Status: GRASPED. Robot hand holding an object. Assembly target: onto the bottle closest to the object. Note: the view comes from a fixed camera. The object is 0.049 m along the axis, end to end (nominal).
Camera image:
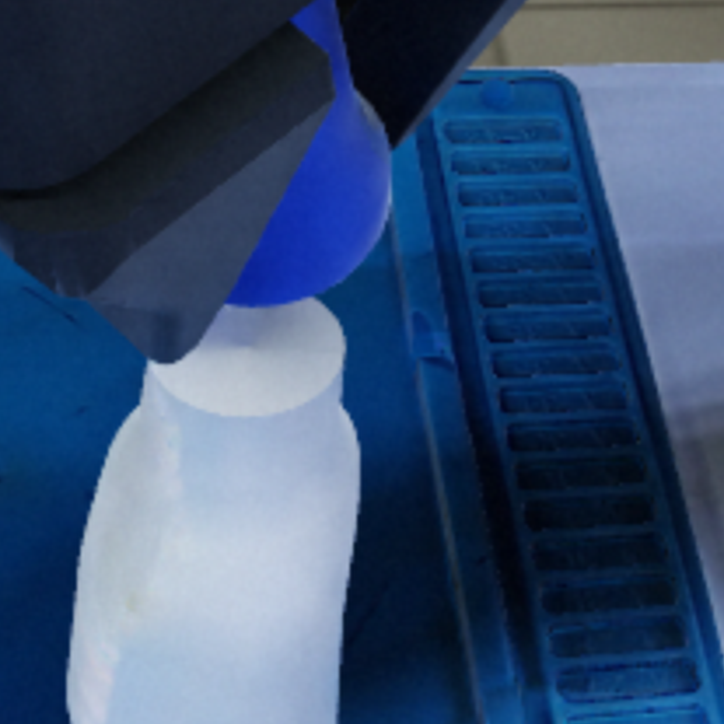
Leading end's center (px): [259, 201]
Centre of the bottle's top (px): [248, 348]
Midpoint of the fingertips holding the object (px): [239, 203]
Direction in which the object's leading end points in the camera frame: [-0.16, 0.54, 0.83]
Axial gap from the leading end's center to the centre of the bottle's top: 19 mm
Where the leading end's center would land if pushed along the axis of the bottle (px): [254, 348]

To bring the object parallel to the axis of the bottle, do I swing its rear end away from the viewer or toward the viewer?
Away

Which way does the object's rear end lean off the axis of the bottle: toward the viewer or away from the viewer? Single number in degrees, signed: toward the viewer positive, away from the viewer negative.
14.1
